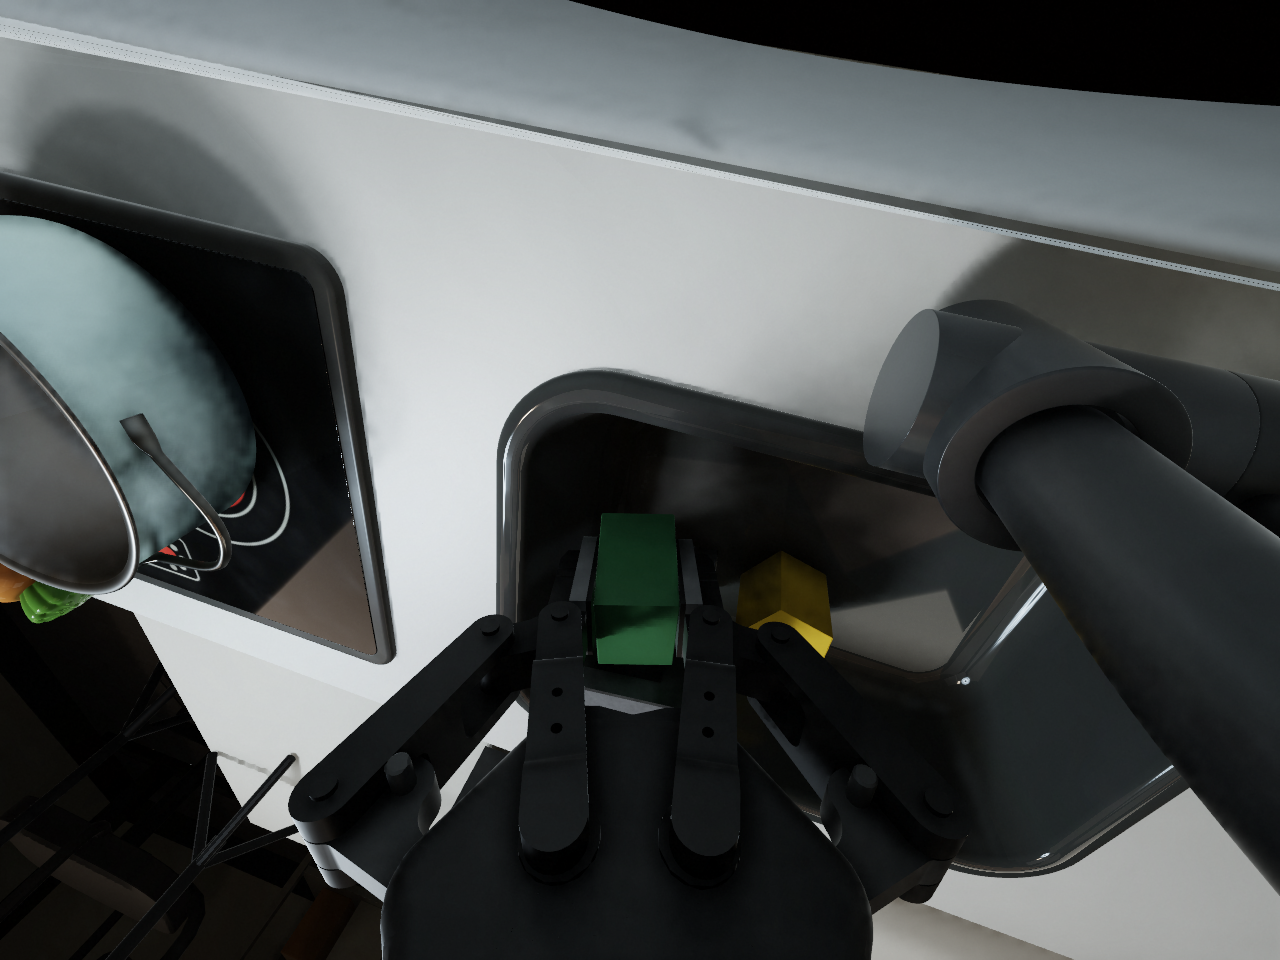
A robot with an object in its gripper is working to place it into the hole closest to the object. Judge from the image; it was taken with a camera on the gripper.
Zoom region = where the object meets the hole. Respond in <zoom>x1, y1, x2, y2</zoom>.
<zoom>470, 410, 770, 710</zoom>
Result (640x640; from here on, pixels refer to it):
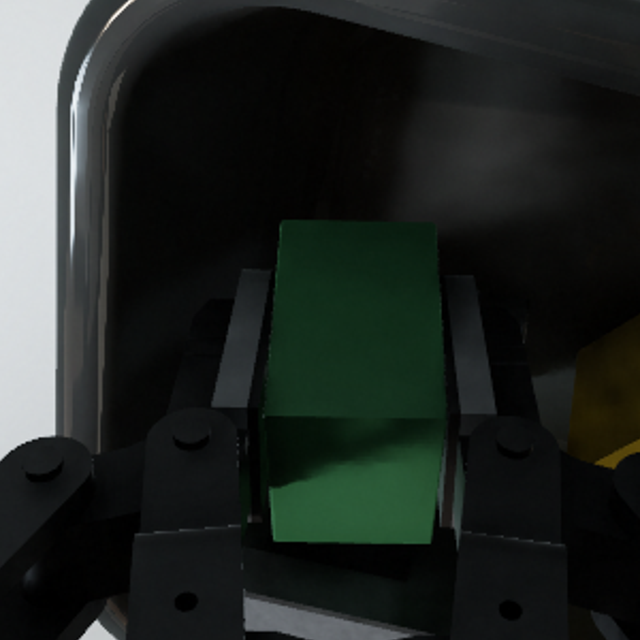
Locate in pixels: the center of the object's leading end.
(354, 441)
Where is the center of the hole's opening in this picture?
(352, 472)
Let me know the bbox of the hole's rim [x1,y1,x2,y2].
[241, 382, 447, 582]
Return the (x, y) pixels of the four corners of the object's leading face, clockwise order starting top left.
(287, 351), (423, 353), (431, 545), (272, 542)
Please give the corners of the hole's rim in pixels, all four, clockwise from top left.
(308, 382), (447, 408), (406, 582), (241, 546)
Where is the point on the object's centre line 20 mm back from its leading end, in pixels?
(355, 374)
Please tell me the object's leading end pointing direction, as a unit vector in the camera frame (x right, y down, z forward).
[-0.02, 0.74, 0.67]
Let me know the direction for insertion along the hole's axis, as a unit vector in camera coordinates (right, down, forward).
[-0.02, 0.86, 0.51]
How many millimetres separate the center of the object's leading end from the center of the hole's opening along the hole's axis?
10 mm
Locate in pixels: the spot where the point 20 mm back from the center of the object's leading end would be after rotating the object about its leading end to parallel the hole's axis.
(356, 355)
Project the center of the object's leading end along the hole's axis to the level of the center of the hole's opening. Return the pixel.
(353, 480)
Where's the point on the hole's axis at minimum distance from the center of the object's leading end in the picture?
(353, 433)
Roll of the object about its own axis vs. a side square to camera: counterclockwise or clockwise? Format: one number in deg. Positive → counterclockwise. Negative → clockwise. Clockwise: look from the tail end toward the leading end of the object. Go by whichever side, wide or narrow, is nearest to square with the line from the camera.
0
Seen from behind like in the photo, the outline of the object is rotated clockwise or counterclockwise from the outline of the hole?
counterclockwise
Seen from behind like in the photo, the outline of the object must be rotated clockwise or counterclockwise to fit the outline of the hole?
clockwise
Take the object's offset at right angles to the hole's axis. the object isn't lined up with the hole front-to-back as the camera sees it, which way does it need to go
back, away from the camera
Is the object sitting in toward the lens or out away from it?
in
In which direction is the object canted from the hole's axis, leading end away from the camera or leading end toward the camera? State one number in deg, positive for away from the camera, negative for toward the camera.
12
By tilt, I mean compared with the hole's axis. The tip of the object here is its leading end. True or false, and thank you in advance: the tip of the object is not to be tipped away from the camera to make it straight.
True
